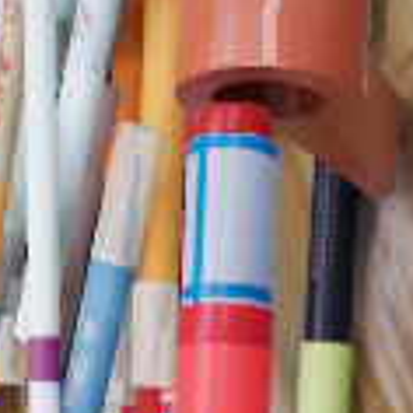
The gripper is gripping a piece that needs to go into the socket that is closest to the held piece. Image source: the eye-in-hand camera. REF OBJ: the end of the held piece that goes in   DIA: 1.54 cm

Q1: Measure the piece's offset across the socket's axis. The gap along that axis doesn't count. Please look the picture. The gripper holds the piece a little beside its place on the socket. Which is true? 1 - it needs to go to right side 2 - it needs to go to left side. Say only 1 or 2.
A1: 1
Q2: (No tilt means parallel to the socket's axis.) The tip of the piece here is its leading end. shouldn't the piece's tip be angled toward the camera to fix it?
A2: yes
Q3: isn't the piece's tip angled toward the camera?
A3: no
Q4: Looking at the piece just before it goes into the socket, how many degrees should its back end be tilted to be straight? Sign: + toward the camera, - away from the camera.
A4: -4°
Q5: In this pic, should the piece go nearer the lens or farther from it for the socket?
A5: Farther
